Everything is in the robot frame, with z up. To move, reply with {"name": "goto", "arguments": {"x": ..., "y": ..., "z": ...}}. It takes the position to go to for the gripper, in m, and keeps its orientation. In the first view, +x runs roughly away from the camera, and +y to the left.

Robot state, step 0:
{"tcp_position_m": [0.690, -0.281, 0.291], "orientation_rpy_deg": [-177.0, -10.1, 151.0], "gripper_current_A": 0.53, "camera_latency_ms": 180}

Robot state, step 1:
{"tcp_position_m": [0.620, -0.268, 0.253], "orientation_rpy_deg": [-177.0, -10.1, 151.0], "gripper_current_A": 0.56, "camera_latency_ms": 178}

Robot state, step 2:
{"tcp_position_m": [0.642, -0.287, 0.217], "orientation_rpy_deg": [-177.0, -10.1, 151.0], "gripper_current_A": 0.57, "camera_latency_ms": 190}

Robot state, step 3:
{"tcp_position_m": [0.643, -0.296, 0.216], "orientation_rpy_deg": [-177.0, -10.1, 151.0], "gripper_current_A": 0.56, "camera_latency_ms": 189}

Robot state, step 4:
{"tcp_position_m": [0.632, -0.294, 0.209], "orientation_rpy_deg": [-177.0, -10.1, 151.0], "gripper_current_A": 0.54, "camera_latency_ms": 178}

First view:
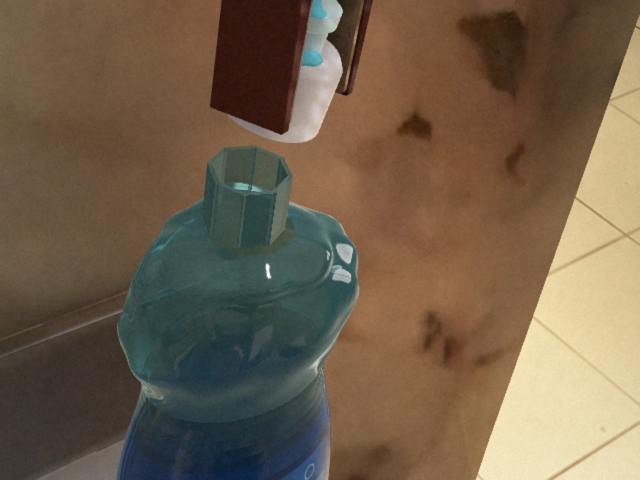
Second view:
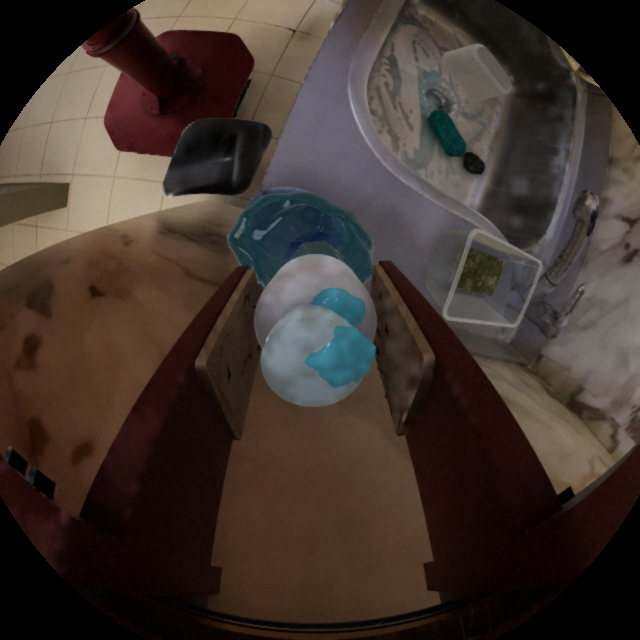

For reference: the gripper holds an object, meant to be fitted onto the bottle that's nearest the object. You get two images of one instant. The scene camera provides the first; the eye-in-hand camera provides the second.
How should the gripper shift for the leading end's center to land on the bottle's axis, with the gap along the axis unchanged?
{"name": "goto", "arguments": {"x": 0.626, "y": -0.290, "z": 0.209}}
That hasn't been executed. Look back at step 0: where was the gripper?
[0.690, -0.281, 0.291]
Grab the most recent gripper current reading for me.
0.54 A
